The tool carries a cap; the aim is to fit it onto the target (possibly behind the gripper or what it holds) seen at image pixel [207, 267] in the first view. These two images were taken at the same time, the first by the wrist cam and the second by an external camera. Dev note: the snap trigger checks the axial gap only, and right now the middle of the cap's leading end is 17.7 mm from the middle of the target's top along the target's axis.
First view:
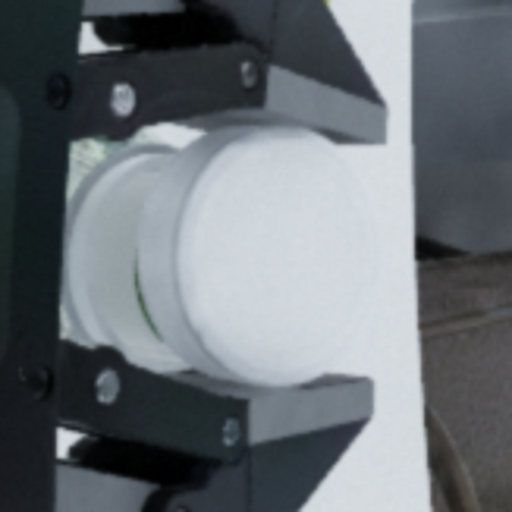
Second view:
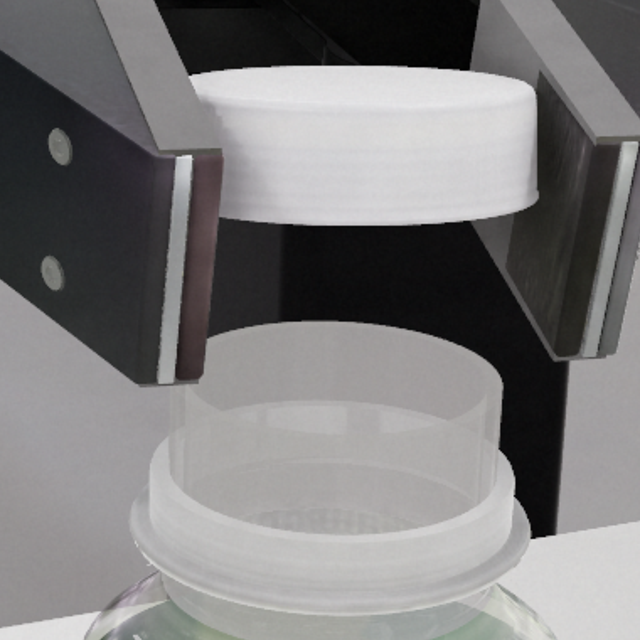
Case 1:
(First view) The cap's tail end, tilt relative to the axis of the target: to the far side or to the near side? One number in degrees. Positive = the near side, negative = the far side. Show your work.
If it were straight, the cap would be seen about 41° from end-on
It's seen about 33° from end-on
Its tail end leans 41 - 33 = 8° to the near side, so its leading end points to the far side
Answer: 8
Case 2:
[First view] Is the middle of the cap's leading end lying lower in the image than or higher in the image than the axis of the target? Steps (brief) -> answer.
Leading end at (246, 253), target at (207, 267)
Gap along the axis ≈ 17.7 mm
Pushed straight on, it lands at (179, 249)
Its miss has a component of 15.8 px toward the top of the picture
Scale that way ≈ 6.0 px/mm
Offset = 15.8 / 6.0 = 2.6 mm
Answer: Higher
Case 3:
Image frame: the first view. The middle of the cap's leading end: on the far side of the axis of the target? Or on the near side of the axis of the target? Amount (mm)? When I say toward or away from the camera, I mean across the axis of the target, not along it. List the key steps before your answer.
The first view: leading end at (246, 253), target at (207, 267)
The second view: leading end at (351, 196), target at (337, 377)
Let g be the gap along the axis, d the offset away from the first view's camera, and s the offset downward in the first view
s ≈ -2.6 mm
In the first view it looks 6.0 mm out along the axis: 0.63 g + 0.78 d + 0.01 s = 6.0
In the second view it looks 19.1 mm out along the axis: 0.93 g - 0.34 d - 0.1 s = 19.1
Solving: g = 17.8 mm, d = -6.7 mm
Answer: 6.7 mm to the near side
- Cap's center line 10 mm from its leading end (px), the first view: (281, 256)
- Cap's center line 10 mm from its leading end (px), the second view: (351, 101)
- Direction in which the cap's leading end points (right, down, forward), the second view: [-0.01, 0.98, 0.20]
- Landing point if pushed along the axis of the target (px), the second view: (344, 353)
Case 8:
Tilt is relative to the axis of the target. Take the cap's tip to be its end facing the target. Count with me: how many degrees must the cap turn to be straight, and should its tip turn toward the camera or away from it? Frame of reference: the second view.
8 degrees, away from the camera.
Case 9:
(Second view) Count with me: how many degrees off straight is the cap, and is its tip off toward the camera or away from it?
8 degrees, toward the camera.
